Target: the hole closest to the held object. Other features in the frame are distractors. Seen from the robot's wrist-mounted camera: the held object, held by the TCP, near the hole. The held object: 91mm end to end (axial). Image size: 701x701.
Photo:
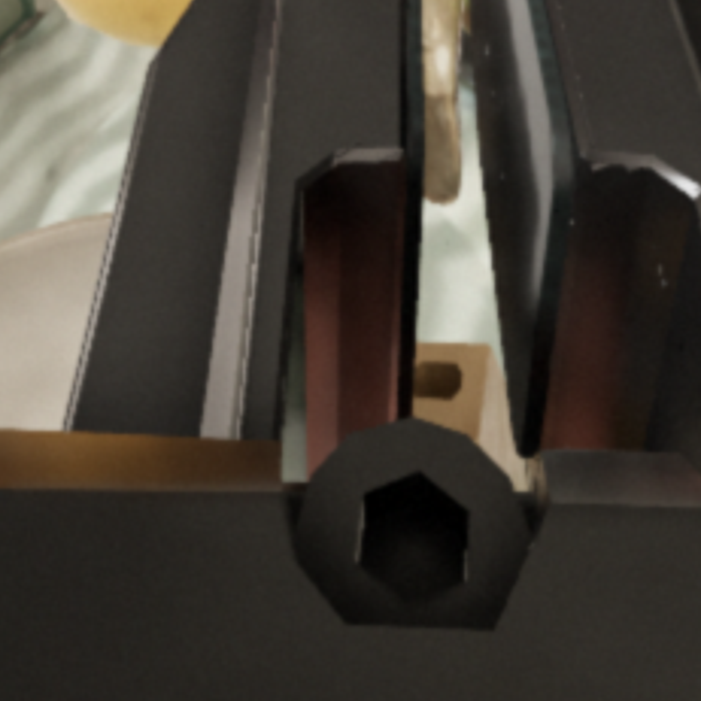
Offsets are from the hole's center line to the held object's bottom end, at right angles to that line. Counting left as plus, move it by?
10.3 mm

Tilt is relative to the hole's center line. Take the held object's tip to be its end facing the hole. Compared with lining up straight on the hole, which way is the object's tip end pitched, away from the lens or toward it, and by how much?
Away from the lens, 18°

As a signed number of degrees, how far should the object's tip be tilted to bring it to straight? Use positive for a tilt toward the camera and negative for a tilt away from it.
+18°

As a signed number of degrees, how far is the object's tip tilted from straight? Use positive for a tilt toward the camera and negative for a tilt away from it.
-18°

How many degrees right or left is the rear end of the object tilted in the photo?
9° right.

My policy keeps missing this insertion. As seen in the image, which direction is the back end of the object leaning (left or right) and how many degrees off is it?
Right, 9 degrees

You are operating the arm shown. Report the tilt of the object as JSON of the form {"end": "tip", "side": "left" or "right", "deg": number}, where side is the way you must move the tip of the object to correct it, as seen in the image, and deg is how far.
{"end": "tip", "side": "right", "deg": 9}

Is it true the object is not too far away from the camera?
No

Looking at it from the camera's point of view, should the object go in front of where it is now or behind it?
front
